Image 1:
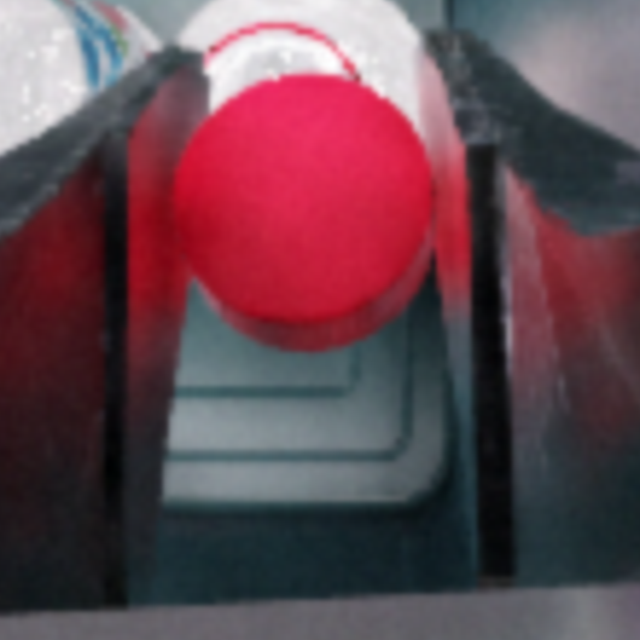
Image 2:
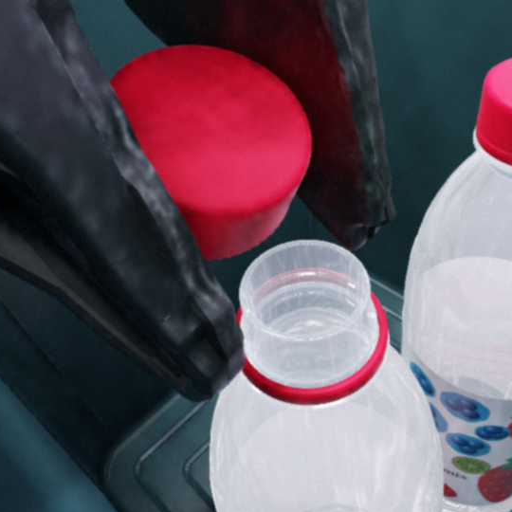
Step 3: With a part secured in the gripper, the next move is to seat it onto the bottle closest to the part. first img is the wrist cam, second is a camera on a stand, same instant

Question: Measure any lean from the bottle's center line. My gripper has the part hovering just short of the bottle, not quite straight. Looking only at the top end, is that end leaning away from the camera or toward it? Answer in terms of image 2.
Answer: Toward the camera.
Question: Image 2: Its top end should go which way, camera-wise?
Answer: Away from the camera.
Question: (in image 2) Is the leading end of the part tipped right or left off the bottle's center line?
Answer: Left
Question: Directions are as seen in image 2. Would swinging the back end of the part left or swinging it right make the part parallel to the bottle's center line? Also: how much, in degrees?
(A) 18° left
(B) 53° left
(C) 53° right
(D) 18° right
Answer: A
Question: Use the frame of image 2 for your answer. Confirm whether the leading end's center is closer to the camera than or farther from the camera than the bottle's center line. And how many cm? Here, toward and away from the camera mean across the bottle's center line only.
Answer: Farther, 0.5 cm
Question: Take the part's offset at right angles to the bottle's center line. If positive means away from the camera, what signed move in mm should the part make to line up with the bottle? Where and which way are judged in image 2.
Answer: -5 mm
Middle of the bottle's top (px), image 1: [267, 116]
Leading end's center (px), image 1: [312, 223]
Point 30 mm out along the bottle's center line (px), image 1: [243, 122]
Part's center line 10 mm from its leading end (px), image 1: [304, 195]
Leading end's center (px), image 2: [197, 172]
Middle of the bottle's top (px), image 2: [303, 285]
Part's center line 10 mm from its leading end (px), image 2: [206, 134]
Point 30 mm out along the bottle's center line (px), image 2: [289, 158]
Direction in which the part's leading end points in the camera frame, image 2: [-0.25, 0.50, 0.83]
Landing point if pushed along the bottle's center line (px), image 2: [224, 279]
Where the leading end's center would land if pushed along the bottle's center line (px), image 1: [321, 200]
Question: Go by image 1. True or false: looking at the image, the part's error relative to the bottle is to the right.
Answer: True
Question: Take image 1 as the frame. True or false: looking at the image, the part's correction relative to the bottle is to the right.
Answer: False
